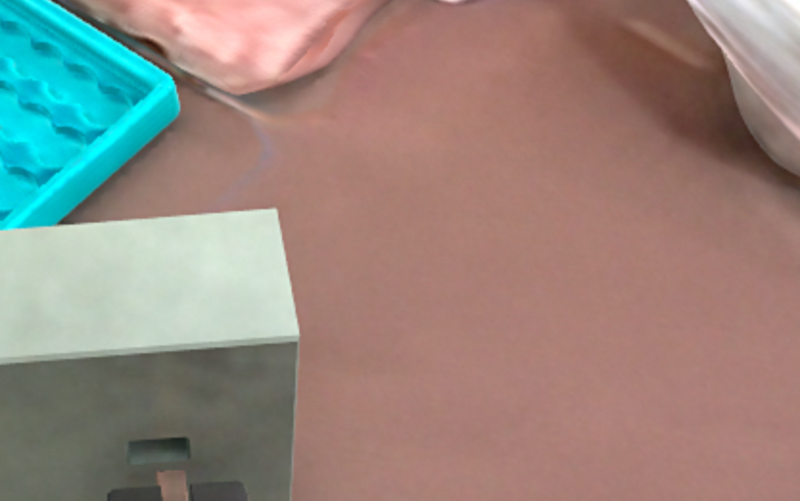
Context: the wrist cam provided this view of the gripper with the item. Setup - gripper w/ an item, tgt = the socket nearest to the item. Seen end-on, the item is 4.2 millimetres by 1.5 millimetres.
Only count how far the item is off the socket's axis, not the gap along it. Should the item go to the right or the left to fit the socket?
It should go to the left.
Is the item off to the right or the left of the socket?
It's off to the right.
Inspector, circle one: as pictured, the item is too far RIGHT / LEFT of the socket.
Right
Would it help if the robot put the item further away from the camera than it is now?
No
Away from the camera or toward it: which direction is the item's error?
Away from the camera.
